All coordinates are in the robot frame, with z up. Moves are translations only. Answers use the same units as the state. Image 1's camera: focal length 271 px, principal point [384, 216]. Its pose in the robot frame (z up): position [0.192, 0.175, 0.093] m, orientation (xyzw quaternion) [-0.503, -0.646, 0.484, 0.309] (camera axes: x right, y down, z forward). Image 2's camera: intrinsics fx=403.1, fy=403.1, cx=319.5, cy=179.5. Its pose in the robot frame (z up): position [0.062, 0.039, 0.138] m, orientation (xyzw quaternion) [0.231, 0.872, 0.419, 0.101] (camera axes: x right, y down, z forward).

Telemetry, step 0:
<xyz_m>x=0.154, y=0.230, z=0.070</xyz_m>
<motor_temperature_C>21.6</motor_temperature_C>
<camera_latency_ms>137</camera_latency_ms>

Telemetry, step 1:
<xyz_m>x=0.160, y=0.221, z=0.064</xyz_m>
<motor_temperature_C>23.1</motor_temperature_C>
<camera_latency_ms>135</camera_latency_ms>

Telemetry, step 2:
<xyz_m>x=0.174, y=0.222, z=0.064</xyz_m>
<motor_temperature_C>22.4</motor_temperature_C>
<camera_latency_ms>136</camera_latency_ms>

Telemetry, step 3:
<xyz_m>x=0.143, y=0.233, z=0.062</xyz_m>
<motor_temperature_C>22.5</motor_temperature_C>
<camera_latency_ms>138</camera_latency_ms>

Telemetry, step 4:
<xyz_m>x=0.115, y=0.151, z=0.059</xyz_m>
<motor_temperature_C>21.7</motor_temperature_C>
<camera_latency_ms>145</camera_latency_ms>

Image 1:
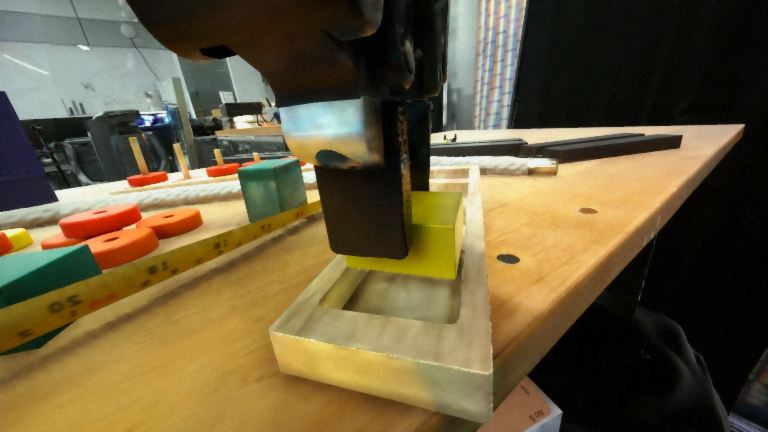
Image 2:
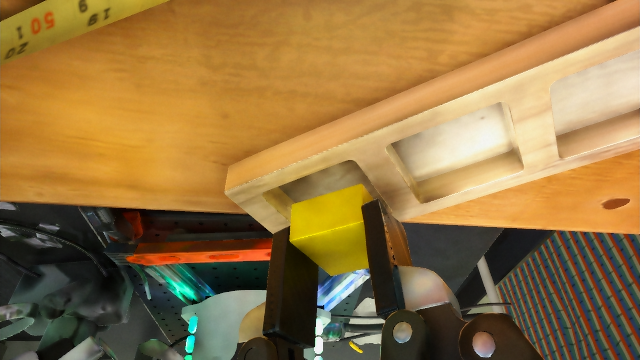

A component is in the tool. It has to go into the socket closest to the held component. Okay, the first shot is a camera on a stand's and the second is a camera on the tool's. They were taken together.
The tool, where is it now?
x=0.115, y=0.151, z=0.059
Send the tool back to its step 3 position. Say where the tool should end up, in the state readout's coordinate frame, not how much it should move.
x=0.143, y=0.233, z=0.062
